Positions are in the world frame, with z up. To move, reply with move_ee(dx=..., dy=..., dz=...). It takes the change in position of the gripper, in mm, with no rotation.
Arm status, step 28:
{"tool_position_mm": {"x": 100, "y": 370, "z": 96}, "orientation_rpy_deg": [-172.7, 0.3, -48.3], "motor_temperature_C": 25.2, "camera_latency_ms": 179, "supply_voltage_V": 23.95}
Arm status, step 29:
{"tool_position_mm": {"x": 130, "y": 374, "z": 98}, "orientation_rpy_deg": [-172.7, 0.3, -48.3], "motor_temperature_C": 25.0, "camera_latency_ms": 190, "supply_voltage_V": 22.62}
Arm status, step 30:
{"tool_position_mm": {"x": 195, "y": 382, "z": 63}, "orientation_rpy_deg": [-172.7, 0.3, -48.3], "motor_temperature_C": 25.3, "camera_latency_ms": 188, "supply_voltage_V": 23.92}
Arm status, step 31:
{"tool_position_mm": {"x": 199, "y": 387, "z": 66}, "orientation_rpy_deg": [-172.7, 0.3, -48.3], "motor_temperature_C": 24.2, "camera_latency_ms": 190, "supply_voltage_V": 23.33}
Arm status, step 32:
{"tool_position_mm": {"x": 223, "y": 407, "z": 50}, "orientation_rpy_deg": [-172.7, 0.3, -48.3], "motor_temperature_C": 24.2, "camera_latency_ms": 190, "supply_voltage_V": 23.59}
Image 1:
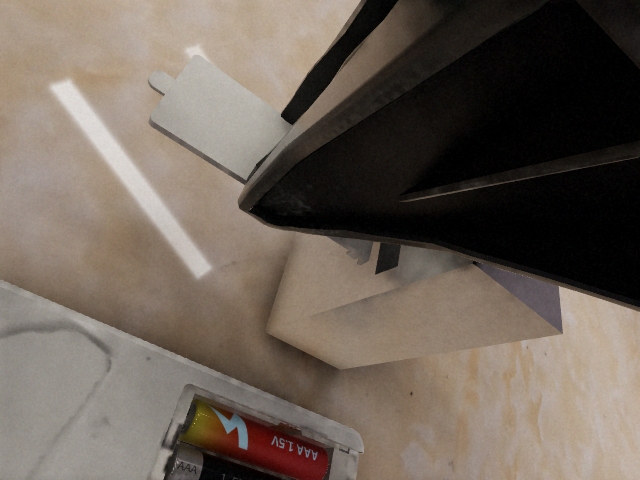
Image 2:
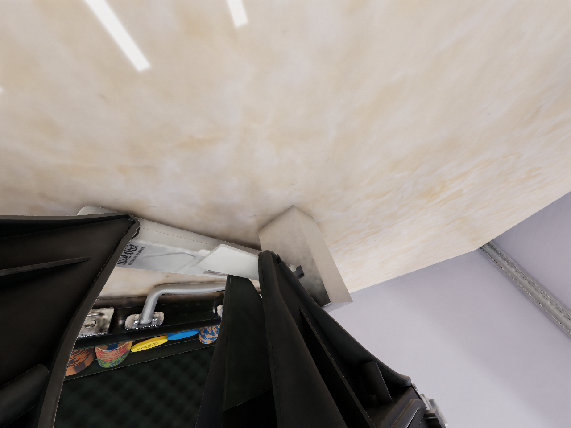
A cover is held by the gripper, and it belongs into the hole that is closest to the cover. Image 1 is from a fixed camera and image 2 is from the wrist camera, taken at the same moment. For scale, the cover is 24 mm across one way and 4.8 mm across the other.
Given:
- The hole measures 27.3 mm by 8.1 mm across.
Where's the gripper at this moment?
{"x": 223, "y": 407, "z": 50}
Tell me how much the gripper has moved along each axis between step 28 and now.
{"x": 123, "y": 37, "z": -46}
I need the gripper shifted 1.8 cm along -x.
move_ee(dx=-18, dy=0, dz=0)
